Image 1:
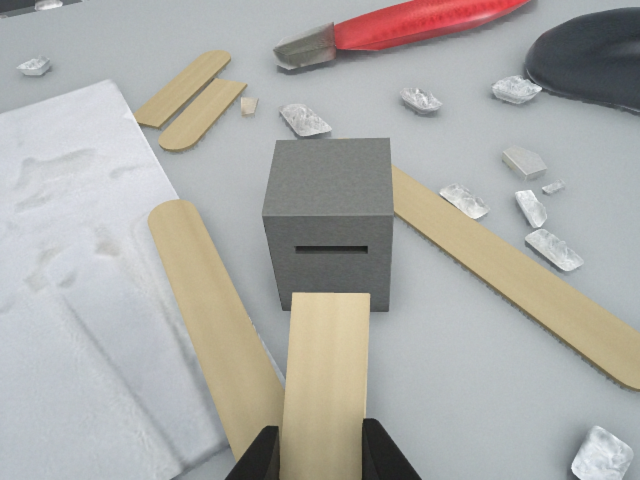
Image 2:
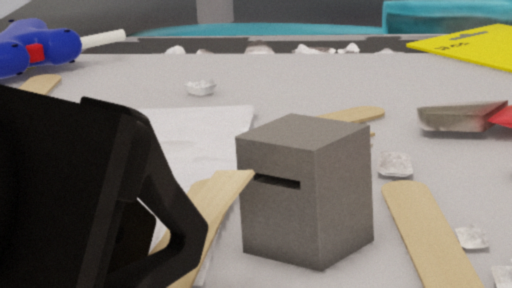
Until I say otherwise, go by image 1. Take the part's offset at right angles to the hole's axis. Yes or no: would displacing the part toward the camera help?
No
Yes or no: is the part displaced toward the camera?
Yes
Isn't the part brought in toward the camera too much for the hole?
Yes
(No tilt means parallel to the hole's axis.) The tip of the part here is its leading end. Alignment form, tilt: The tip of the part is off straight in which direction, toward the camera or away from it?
The tip is off straight by 29° toward the camera.
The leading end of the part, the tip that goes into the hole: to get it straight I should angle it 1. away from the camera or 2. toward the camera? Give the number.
1
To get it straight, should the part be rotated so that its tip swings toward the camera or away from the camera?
Away from the camera
